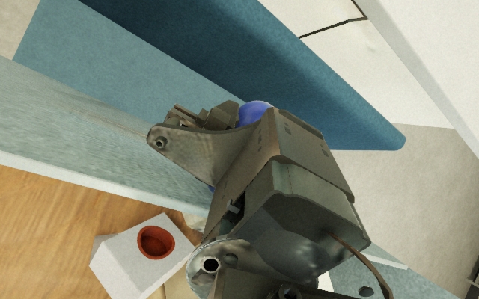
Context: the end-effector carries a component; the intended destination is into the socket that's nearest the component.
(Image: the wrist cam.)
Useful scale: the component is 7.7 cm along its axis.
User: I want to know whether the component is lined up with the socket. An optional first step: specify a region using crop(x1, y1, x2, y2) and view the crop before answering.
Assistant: crop(100, 129, 270, 299)
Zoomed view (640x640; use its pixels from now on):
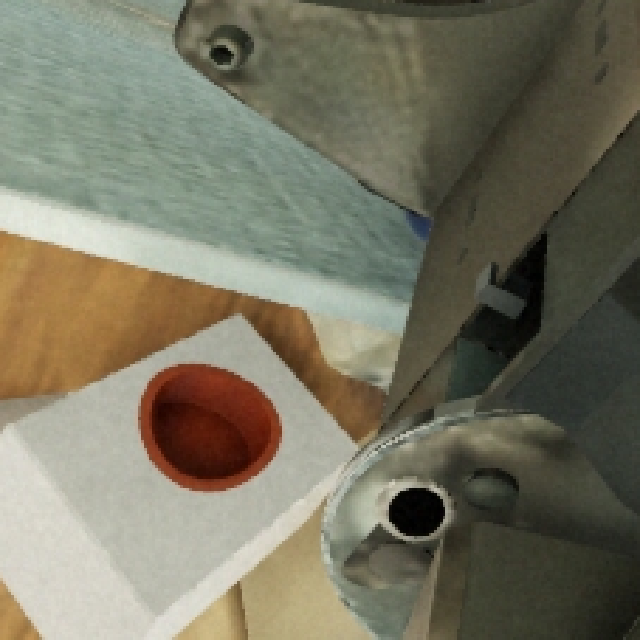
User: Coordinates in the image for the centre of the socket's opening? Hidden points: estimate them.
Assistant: [212, 423]
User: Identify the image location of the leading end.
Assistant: [426, 239]
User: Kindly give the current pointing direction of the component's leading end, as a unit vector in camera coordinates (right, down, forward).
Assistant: [-0.53, 0.82, 0.23]
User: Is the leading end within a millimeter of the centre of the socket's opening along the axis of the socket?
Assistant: no
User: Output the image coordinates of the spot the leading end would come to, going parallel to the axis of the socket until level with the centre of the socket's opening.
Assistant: [253, 474]
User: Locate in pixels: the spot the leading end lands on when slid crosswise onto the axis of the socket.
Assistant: [374, 186]
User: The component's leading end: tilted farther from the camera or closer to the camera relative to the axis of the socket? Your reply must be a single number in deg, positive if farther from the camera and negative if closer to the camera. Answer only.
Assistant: -7
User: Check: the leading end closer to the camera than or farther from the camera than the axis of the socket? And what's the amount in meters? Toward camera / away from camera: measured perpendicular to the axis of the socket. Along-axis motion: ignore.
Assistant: 0.0049 m closer
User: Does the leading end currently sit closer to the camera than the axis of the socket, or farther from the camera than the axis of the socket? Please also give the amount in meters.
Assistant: 0.0049 m closer
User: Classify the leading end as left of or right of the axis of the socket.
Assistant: right
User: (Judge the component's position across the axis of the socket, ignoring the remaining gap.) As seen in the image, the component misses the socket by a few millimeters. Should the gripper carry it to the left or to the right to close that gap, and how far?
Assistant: To the left, 14.6 mm
